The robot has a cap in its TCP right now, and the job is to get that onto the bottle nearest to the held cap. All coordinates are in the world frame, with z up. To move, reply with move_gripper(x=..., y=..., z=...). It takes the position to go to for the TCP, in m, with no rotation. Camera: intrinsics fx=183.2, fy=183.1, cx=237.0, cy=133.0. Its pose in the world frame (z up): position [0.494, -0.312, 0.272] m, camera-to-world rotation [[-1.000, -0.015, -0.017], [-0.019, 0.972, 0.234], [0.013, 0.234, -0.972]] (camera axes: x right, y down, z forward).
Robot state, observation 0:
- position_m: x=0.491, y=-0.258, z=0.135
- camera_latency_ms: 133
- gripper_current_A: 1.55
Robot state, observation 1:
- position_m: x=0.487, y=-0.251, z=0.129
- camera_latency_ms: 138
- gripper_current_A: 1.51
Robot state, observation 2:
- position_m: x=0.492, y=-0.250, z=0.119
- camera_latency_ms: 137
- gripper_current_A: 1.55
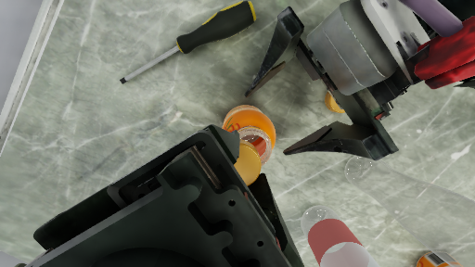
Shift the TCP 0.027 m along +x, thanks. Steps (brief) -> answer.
Now at x=0.492, y=-0.250, z=0.119
Move by x=0.027, y=0.000, z=0.000
x: 0.492 + 0.027 = 0.519
y: -0.250 + 0.000 = -0.250
z: 0.119 + 0.000 = 0.119
=> move_gripper(x=0.519, y=-0.250, z=0.119)

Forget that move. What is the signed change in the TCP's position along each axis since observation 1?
x=0.005, y=0.001, z=-0.010
